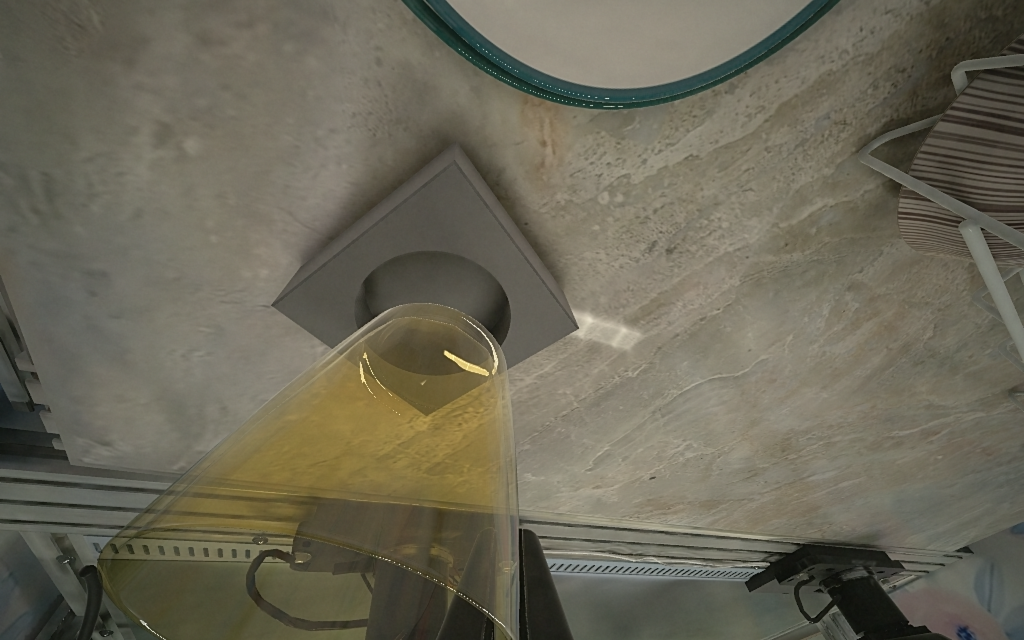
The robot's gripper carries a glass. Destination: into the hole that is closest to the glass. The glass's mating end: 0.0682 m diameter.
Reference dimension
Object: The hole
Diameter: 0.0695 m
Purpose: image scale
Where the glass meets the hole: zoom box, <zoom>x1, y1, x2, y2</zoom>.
<zoom>100, 20, 710, 630</zoom>
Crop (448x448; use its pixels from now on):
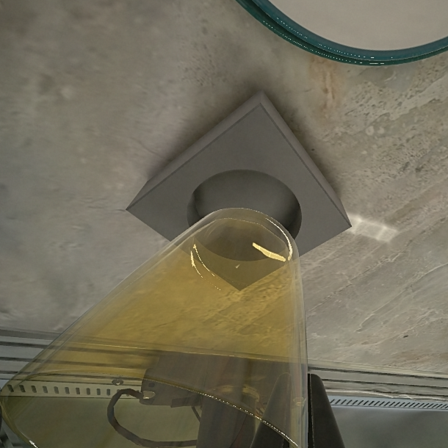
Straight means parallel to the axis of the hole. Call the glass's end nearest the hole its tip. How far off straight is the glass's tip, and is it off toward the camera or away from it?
3°, away from the camera
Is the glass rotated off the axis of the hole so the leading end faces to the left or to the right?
Right
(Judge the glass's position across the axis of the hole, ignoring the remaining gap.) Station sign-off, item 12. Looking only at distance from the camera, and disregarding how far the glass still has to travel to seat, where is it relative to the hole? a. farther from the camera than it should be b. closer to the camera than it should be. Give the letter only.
a
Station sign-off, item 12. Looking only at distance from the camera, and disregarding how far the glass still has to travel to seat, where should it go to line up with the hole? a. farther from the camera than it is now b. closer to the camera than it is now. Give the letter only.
b
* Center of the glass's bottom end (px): [245, 253]
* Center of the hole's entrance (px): [246, 220]
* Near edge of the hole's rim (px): [250, 169]
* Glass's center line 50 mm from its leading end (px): [213, 328]
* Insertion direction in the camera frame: [-0.11, -0.59, 0.80]
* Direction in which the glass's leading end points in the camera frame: [0.08, -0.51, 0.86]
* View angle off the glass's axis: 41°
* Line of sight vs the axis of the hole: 36°
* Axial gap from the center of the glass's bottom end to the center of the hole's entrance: 22 mm
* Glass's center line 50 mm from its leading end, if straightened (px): [238, 335]
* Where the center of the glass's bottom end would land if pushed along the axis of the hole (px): [247, 230]
